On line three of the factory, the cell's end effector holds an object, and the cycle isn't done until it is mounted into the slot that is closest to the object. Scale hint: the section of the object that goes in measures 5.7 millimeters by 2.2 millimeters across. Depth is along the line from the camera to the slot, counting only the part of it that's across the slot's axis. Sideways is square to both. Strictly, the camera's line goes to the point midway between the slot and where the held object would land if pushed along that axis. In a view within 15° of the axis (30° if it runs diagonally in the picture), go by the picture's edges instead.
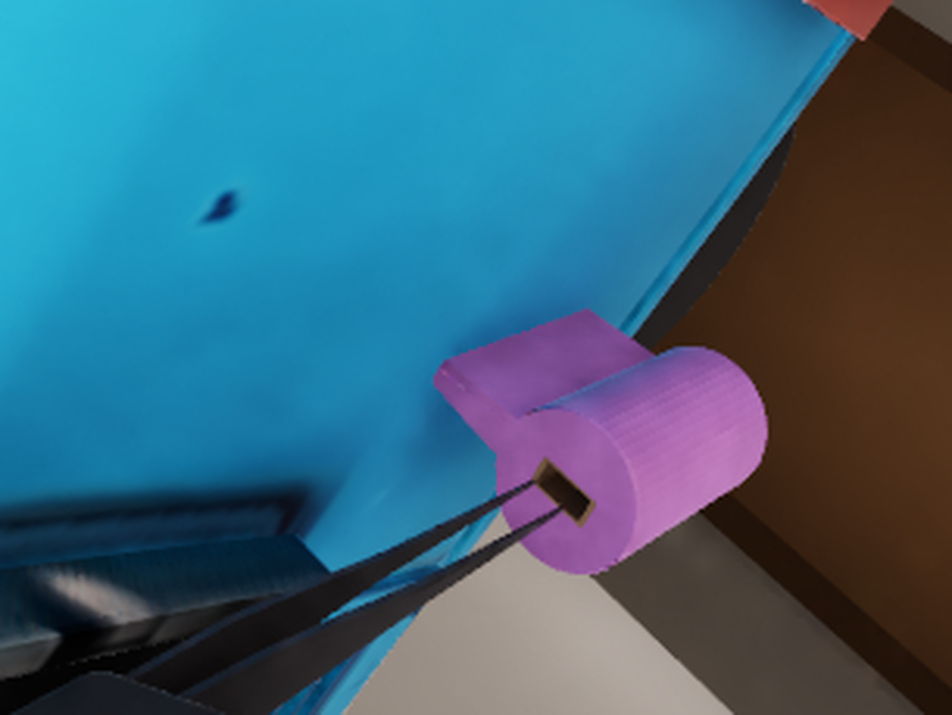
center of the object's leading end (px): (549, 494)
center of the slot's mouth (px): (563, 491)
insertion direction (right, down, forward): [0.59, -0.11, 0.80]
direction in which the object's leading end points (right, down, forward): [0.62, -0.17, 0.76]
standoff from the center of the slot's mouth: 3 mm
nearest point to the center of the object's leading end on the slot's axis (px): (548, 499)
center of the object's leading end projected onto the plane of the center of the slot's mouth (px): (564, 486)
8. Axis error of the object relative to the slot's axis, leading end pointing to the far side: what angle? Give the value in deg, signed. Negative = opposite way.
-4.0
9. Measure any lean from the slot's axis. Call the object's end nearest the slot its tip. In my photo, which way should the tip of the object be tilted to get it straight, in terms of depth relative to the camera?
Away from the camera
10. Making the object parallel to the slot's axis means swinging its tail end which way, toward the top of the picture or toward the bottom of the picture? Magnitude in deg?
up, 1.4 degrees
